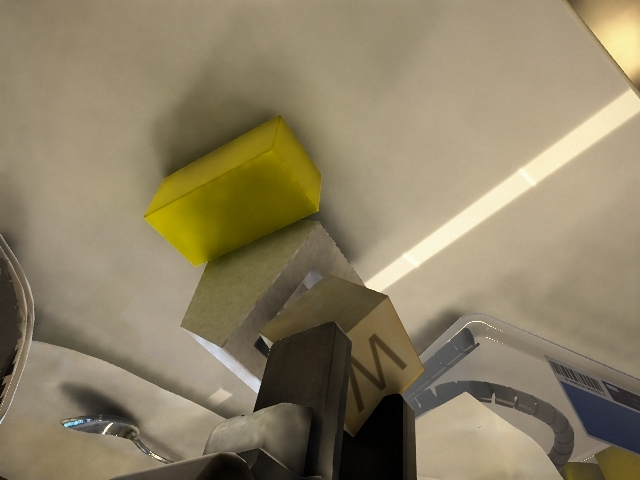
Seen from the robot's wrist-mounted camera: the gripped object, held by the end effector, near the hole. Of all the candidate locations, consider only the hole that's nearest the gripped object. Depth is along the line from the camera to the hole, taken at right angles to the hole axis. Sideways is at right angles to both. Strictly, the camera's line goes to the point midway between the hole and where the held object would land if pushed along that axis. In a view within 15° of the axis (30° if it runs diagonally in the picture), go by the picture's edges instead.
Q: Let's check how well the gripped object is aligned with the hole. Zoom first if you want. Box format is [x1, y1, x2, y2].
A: [130, 110, 450, 430]
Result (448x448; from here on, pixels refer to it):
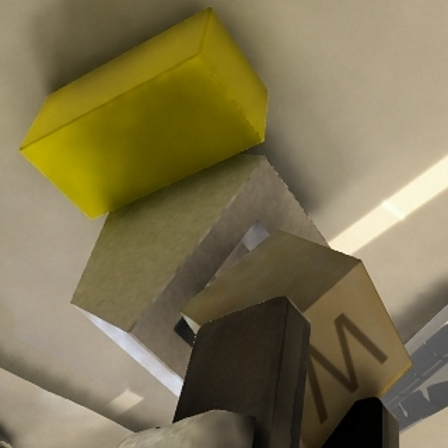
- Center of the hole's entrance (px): (254, 312)
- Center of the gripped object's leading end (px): (258, 314)
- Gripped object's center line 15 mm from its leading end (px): (295, 338)
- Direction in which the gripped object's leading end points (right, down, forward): [-0.53, -0.17, 0.83]
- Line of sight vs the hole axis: 43°
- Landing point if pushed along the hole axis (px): (224, 301)
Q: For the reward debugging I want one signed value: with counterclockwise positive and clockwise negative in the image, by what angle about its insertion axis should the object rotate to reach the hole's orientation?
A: 9°
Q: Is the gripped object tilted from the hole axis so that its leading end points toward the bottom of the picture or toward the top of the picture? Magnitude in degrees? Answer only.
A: Up, 8°
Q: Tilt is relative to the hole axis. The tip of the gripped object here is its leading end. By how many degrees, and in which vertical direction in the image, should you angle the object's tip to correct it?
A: 8° down
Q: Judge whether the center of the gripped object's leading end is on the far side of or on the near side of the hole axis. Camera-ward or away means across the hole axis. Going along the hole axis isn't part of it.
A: Near side
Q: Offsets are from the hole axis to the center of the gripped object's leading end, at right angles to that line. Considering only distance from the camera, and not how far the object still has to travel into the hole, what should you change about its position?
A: Move it farther from the camera
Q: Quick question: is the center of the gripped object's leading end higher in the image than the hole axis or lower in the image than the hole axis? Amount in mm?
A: 0 mm
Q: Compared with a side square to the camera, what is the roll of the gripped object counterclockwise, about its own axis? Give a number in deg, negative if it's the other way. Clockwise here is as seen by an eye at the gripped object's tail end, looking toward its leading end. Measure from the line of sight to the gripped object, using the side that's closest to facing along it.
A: -20
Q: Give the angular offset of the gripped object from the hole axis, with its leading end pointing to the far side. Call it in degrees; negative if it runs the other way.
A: 7
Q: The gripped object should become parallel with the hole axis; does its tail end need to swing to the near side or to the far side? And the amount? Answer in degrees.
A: Far side, 7°
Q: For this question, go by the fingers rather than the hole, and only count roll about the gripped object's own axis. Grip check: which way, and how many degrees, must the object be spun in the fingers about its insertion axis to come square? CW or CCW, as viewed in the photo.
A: CCW 10°
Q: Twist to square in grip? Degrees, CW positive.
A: -10°
